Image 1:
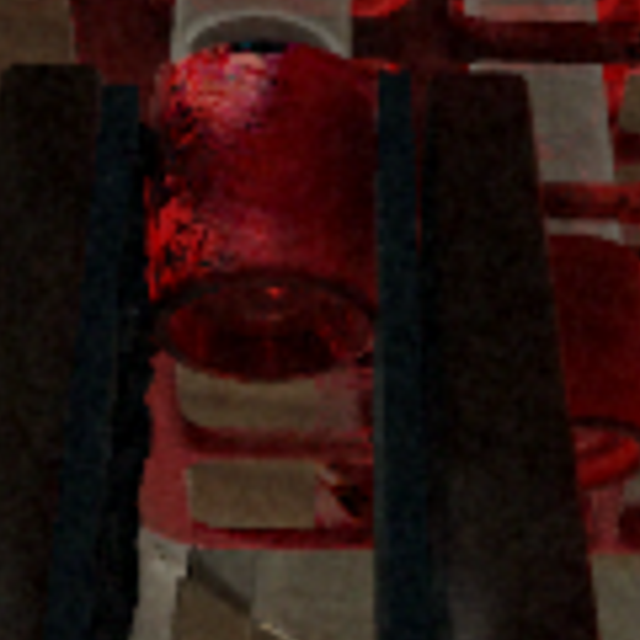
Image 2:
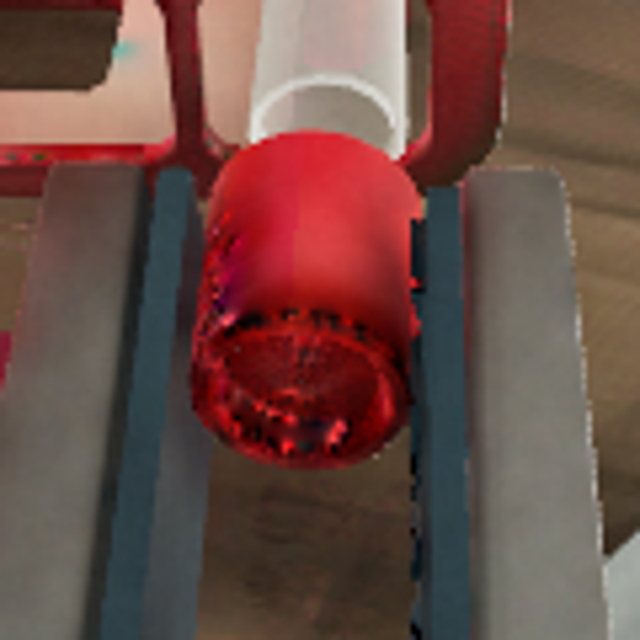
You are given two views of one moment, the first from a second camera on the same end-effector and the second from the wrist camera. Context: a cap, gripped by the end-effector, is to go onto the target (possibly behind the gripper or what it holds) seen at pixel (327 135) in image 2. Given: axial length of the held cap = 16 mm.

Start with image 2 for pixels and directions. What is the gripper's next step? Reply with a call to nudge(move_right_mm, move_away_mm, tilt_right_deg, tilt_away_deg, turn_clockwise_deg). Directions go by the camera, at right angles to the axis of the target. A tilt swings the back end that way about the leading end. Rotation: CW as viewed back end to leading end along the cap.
nudge(0.5, -2.2, 1, 1, 0)
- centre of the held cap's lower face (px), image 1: (268,104)
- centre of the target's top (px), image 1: (260,61)
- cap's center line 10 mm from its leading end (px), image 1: (265,241)
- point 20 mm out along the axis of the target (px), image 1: (249,330)
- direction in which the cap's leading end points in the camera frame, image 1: [-0.04, -0.86, 0.51]
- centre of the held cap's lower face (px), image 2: (315,207)
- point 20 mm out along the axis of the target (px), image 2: (315,365)
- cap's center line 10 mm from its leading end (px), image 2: (306,319)
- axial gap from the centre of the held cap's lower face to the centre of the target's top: 4.9 mm
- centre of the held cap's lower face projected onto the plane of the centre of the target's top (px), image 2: (318,158)
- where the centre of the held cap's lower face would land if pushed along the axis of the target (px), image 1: (270,41)
